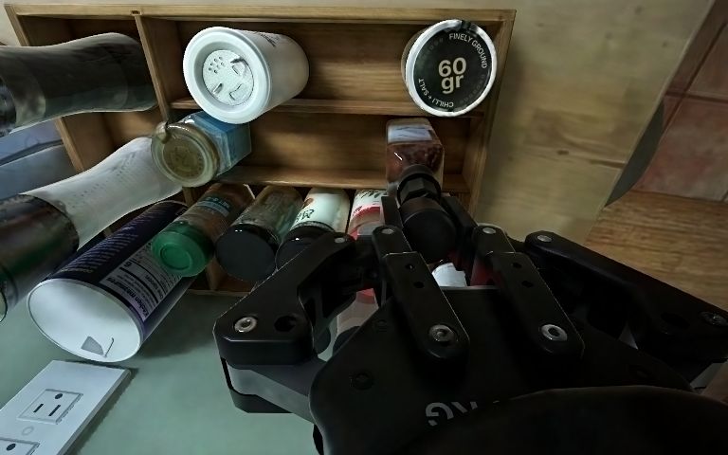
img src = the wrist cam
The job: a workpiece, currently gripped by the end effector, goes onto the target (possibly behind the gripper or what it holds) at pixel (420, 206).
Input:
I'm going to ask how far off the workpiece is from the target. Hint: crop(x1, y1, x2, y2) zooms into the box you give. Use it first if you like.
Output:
crop(380, 150, 490, 260)
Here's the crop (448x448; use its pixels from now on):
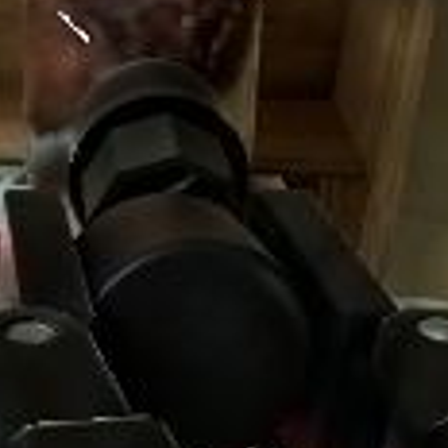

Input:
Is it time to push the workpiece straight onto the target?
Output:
Not yet. Swing the workpiece's back end 7 deg left and 6 deg farther from the camera, pivoting on its leading end. Move the workpiece 2.4 mm right. Then guide it straight on.

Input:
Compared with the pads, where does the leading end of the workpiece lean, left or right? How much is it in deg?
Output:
0 deg

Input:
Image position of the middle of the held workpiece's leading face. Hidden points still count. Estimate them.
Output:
[159, 295]

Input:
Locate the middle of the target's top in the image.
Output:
[166, 230]

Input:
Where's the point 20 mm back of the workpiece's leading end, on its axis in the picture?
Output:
[195, 359]

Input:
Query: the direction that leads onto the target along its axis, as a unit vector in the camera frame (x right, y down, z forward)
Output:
[0.06, -0.49, 0.87]

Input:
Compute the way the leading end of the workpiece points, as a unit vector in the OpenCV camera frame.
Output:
[-0.03, -0.36, 0.93]

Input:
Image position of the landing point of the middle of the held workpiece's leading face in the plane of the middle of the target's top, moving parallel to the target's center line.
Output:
[148, 233]
